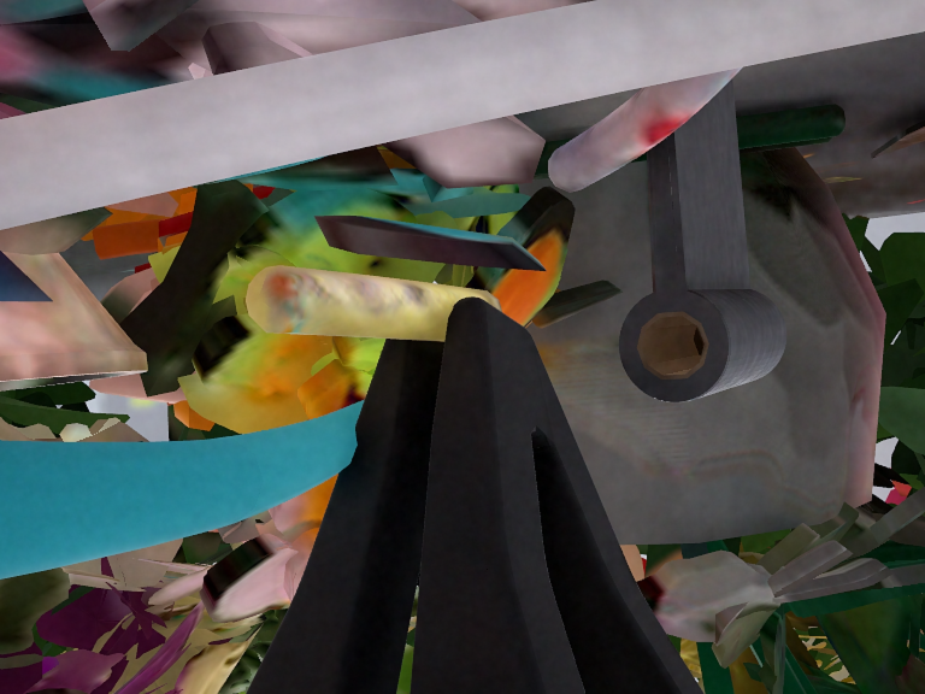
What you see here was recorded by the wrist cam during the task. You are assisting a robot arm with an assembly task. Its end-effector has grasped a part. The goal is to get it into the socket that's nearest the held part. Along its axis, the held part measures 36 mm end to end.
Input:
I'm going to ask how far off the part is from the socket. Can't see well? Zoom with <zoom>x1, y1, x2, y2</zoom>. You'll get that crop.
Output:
<zoom>240, 20, 770, 550</zoom>
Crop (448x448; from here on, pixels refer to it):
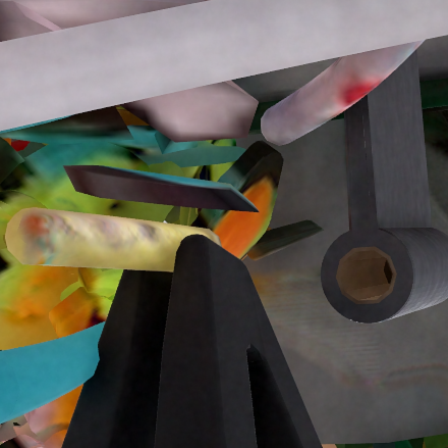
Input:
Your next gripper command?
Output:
Tilt the part's back end 5 degrees down in the image and 7 degrees toward the camera, pivoting on its leading end. Shift the part 5 mm down in the image and 18 mm toward the camera. Then guide it straight in.
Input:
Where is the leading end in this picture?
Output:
(211,252)
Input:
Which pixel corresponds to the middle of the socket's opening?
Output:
(365,275)
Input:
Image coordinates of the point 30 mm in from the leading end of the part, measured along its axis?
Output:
(57,238)
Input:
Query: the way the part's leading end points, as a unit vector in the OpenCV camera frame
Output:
[0.60, 0.03, 0.80]
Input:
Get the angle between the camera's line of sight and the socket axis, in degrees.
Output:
18 degrees
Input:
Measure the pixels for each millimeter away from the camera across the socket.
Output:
6.8
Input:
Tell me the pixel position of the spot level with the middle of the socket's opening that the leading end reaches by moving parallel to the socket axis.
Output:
(250,249)
